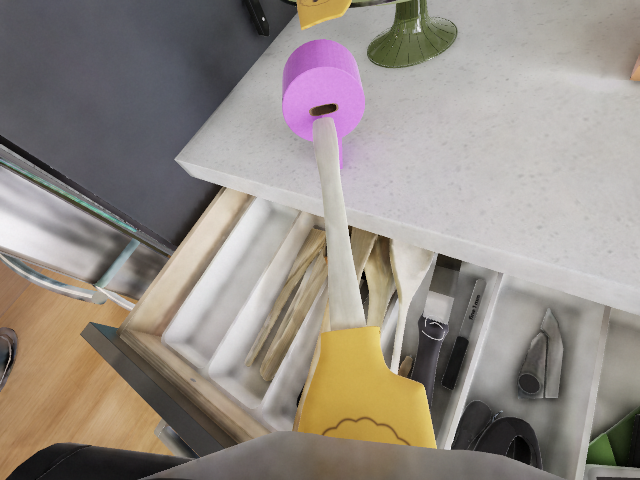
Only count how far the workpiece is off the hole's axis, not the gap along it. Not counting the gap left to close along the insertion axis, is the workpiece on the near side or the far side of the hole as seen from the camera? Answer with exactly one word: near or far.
far
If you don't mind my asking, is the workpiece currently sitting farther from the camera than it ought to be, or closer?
farther
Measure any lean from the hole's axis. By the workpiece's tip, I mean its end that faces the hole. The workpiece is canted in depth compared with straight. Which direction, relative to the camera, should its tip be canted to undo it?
Toward the camera
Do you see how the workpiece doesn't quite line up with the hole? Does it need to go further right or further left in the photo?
It needs to go further right.
